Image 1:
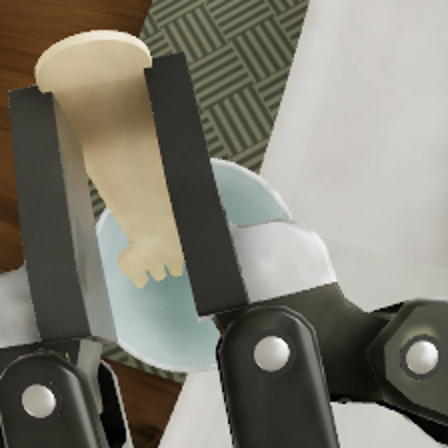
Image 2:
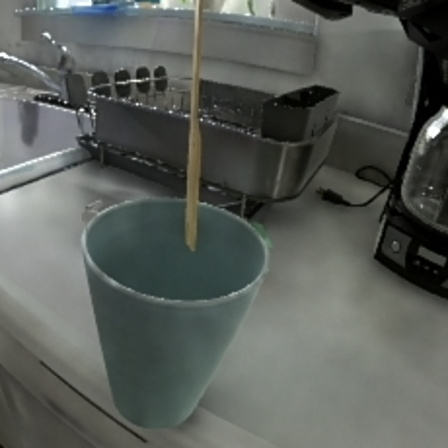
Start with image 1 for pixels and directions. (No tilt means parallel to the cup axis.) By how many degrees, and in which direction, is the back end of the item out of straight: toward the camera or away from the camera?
9.2°, toward the camera
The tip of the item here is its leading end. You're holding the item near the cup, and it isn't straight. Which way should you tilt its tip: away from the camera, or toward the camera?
toward
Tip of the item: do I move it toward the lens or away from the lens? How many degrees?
Toward the lens, 9.2°
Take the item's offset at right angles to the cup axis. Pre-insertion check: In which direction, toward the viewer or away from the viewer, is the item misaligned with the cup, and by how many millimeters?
Away from the viewer, 3.5 mm
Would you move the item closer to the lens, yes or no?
Yes
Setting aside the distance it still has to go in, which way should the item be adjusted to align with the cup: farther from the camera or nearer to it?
Nearer
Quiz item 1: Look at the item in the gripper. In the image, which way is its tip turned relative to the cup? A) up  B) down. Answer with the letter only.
B
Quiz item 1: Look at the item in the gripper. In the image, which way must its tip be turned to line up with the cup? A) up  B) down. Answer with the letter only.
A
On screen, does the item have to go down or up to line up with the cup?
Up
